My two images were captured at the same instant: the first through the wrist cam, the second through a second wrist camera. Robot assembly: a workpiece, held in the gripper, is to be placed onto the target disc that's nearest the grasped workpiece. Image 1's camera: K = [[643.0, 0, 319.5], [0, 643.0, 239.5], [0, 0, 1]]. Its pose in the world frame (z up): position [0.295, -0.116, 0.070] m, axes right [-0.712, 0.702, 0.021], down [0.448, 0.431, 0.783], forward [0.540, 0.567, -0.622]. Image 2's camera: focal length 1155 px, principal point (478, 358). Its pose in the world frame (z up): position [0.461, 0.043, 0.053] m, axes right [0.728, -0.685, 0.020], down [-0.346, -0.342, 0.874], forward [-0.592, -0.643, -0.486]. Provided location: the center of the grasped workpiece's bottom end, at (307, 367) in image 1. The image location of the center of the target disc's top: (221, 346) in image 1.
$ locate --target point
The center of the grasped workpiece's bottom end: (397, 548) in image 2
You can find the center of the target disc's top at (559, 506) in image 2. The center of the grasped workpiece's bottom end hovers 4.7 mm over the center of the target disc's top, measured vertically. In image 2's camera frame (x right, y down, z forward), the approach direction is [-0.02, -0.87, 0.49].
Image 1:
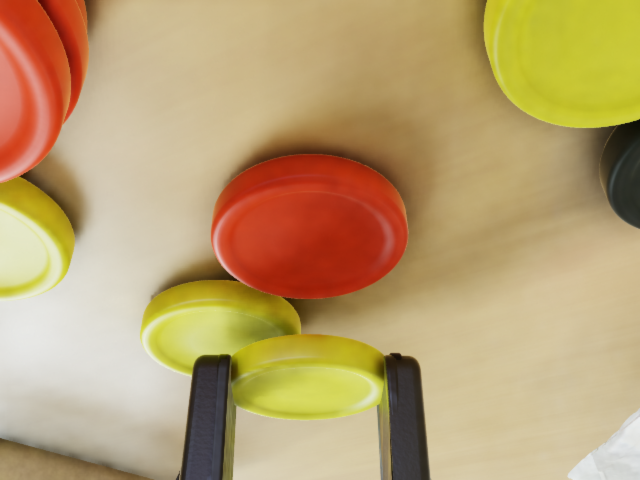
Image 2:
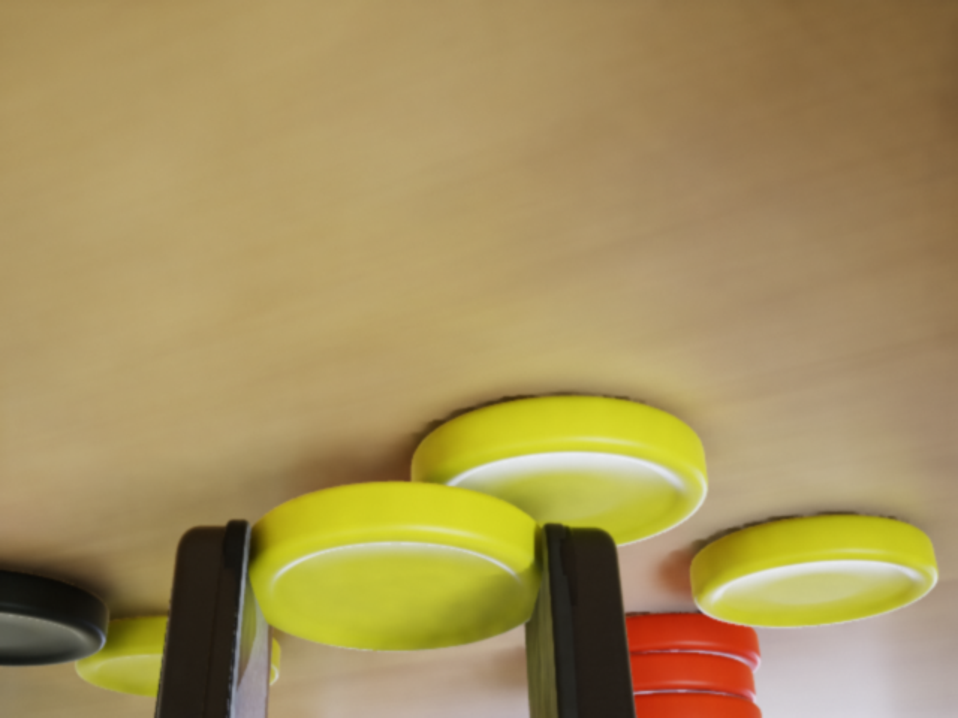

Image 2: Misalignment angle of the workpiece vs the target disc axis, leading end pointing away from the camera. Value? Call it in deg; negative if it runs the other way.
5

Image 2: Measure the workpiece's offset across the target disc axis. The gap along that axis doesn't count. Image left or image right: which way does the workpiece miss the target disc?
Image left

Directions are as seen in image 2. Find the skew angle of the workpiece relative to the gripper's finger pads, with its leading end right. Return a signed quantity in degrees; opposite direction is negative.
0

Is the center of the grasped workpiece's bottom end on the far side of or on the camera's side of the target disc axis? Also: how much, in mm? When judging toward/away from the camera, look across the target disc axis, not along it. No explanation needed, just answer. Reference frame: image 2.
camera's side, 0.8 mm

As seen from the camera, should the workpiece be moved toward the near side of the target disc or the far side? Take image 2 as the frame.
far
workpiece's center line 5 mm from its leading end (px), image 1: (308, 391)
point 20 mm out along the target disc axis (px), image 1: (212, 445)
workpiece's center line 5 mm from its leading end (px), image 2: (397, 593)
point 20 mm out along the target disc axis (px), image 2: (570, 695)
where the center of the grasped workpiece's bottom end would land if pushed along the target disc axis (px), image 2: (398, 507)
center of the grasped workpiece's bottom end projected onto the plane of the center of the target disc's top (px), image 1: (307, 345)
